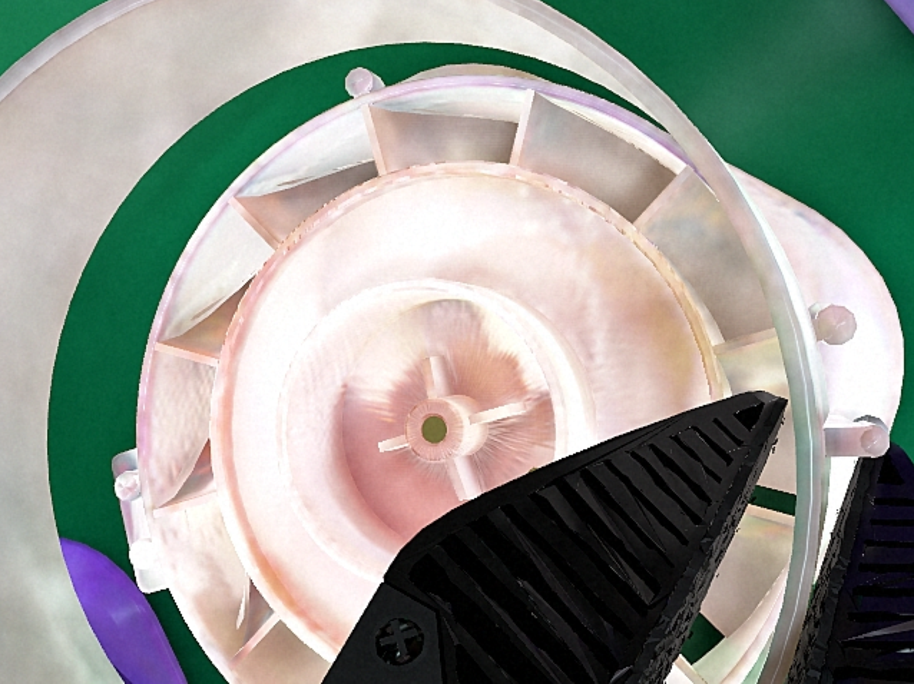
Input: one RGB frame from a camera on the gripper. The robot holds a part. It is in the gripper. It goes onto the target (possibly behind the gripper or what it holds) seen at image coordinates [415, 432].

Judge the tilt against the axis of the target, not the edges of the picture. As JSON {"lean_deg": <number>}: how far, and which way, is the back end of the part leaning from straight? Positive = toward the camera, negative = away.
{"lean_deg": 3}
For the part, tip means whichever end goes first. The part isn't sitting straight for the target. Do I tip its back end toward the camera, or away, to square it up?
Away
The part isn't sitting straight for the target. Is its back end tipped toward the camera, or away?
Toward
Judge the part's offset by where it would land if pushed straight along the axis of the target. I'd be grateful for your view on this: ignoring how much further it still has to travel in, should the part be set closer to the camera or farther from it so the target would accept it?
farther
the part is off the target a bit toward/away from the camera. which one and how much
toward, 1 mm
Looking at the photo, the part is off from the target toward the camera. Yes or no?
Yes
